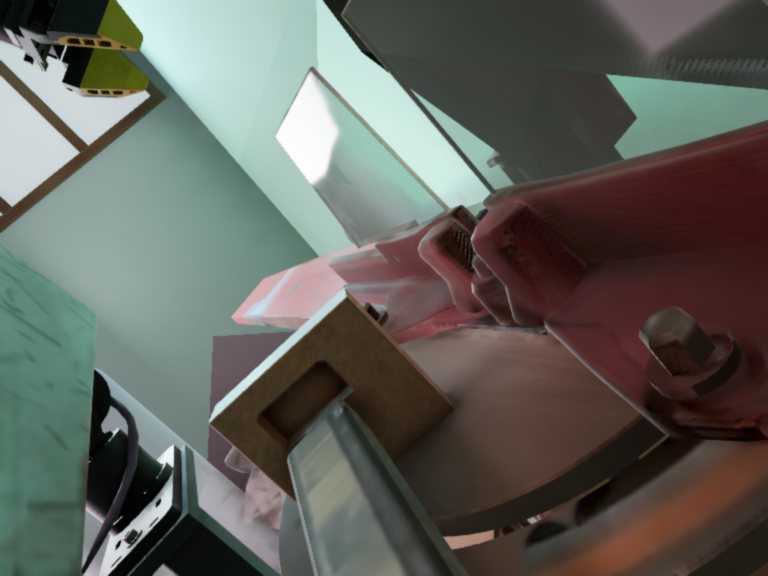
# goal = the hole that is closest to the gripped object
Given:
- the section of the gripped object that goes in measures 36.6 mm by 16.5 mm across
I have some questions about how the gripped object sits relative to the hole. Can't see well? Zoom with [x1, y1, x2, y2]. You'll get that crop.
[90, 196, 470, 576]
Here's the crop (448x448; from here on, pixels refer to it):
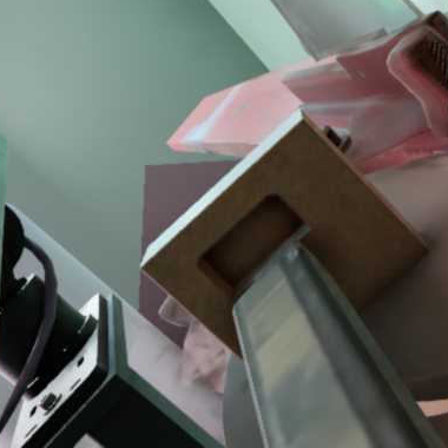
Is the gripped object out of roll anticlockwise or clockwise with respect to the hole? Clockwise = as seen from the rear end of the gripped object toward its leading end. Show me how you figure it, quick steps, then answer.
Across its leading end, its midline runs from (244, 324) to (309, 250)
Matched to the hole, that would run from (243, 322) to (310, 251)
So it's rolled about 2° anticlockwise
So: anticlockwise
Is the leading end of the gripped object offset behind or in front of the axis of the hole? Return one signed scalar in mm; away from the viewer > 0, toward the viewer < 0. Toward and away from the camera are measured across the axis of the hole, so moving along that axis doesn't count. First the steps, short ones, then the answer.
Leading end at (277, 286), hole at (252, 246)
Gap along the axis ≈ 4.5 mm
Pushed straight in, it lands at (276, 281)
Its miss has a component of 36.3 px away from the viewer
Scale that way ≈ 2.48 px/mm
Offset = 36.3 / 2.48 = 14.6 mm
So: 14.6
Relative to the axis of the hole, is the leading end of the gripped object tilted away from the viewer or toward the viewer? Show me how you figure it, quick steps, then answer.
Leading end at (277, 286)
50 mm back along its center line: (313, 340)
If it were straight, that would be at (281, 360)
The difference has a component of 15.6 px toward the viewer
At about 3.0 px/mm, that's 15.6 / 3.0 = 5.2 mm
Its rear end leans asin(5.2 / 50) = 6° that way, so its leading end points away from the viewer
So: away
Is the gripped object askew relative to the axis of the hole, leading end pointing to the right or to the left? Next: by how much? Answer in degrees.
left, 12°
